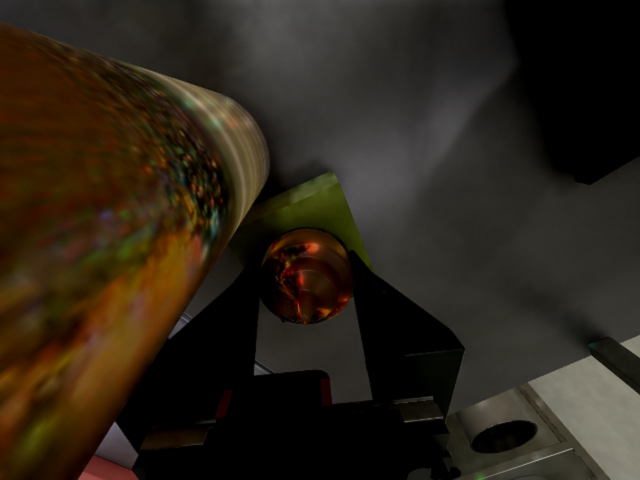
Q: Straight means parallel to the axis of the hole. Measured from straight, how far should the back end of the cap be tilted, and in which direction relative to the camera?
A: 5°, away from the camera

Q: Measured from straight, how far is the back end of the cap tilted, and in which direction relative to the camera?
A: 5°, toward the camera

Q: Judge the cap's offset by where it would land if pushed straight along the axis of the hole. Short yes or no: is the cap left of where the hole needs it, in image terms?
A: Yes
